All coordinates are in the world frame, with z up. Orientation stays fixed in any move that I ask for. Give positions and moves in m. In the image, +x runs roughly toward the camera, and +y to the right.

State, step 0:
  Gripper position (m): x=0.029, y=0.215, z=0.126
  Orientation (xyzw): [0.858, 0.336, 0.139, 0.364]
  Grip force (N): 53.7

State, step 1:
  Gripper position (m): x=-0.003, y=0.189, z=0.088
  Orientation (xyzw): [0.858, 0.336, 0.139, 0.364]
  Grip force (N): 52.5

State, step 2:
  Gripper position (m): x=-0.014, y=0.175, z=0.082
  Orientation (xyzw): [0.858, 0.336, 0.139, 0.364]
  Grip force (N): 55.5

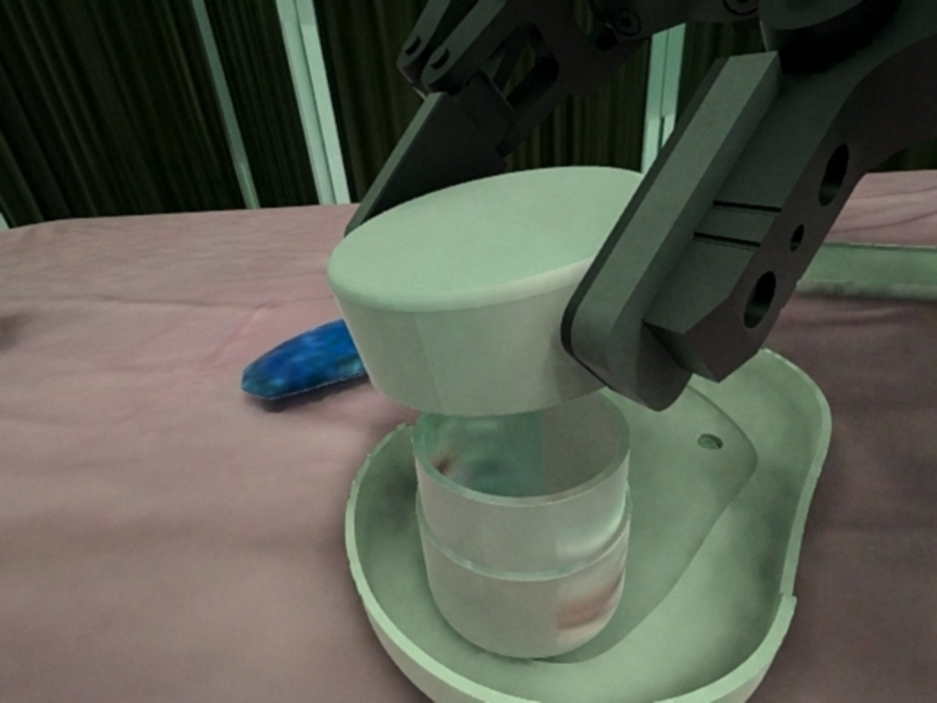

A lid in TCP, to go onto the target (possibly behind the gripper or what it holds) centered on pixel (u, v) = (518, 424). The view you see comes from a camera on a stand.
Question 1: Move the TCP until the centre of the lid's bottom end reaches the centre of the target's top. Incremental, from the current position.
x=-0.002, y=0.001, z=-0.026

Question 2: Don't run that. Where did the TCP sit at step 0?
x=0.029, y=0.215, z=0.126

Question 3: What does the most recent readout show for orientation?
[0.858, 0.336, 0.139, 0.364]
